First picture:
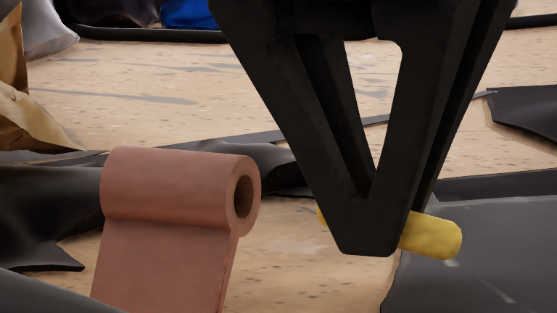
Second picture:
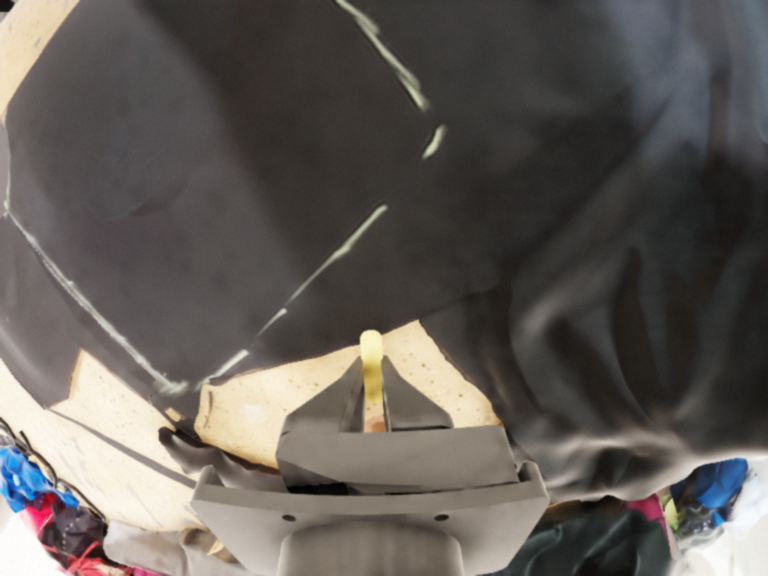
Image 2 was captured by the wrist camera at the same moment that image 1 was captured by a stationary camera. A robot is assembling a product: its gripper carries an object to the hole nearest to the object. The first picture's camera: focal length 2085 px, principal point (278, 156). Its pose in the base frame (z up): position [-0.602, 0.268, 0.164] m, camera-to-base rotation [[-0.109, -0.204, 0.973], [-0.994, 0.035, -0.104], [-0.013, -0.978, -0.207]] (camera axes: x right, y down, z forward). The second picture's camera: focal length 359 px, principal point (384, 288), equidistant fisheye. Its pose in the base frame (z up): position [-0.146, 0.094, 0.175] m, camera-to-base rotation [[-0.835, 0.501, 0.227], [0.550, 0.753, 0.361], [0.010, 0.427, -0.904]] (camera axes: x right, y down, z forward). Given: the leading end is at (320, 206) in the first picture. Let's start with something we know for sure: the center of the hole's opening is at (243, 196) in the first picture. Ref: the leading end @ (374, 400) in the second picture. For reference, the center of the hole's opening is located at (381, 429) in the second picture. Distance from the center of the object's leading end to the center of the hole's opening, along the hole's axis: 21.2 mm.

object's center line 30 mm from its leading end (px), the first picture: (425, 235)
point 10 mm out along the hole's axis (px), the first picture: (277, 199)
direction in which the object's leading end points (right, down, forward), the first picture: [-0.90, -0.24, 0.38]
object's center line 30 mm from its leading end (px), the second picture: (371, 349)
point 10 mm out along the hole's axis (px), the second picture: (380, 417)
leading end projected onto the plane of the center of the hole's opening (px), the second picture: (376, 427)
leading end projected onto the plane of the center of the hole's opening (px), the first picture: (247, 199)
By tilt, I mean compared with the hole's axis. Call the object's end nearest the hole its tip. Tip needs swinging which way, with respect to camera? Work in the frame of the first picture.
Away from the camera.
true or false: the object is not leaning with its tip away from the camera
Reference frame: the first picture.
true
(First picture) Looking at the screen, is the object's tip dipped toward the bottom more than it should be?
No
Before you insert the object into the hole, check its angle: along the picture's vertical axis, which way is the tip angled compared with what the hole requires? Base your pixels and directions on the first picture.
Up
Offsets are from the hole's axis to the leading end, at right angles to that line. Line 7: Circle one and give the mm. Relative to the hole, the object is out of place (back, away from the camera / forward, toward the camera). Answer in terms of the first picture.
Back, away from the camera, 3 mm
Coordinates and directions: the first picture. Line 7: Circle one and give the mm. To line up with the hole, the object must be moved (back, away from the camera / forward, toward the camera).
Forward, toward the camera, 3 mm
